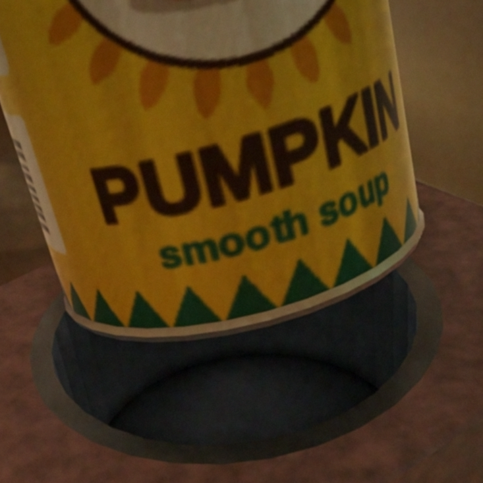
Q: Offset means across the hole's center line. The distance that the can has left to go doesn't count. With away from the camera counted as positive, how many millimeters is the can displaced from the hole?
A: 3 mm

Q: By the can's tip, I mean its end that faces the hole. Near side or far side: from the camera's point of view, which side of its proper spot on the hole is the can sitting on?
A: Far side

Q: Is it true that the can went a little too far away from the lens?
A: Yes

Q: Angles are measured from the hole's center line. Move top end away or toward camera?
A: toward

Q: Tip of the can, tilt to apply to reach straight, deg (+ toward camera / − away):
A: -11°

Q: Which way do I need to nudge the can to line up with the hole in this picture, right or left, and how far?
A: Left, 3 mm

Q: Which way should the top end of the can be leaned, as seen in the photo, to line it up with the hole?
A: Right
